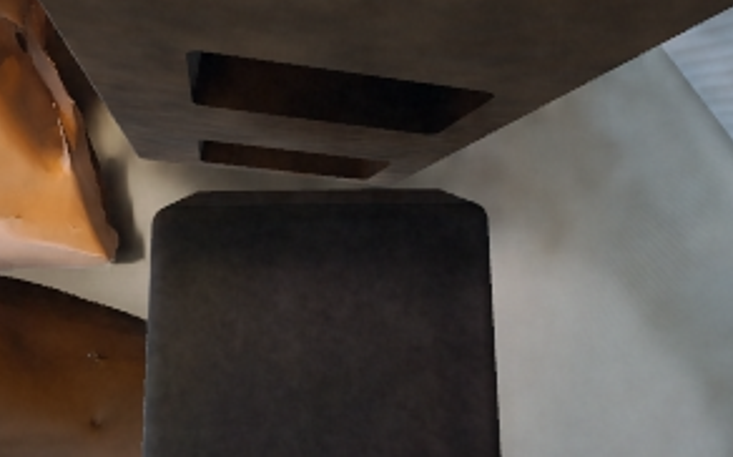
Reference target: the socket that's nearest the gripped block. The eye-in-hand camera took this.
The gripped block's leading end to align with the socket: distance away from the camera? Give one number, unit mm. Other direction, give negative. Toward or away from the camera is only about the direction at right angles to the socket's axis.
1.5

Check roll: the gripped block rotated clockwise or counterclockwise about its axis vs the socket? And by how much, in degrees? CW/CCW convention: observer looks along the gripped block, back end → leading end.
counterclockwise, 8 degrees

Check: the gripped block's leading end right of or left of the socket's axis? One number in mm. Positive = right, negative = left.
-0.4

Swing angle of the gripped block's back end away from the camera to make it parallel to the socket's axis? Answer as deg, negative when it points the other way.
-13

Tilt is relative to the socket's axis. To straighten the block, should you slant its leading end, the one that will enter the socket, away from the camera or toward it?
away

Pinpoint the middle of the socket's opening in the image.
(331,99)

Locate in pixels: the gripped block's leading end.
(321,194)

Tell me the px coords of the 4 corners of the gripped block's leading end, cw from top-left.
(150,206), (190,190), (444,186), (489,200)

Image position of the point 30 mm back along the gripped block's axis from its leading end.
(322,387)

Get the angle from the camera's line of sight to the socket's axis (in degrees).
73 degrees

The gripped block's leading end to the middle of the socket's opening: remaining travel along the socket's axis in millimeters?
17.3 mm

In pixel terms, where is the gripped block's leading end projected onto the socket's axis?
(323,196)

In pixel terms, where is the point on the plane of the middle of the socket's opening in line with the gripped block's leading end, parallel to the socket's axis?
(329,96)
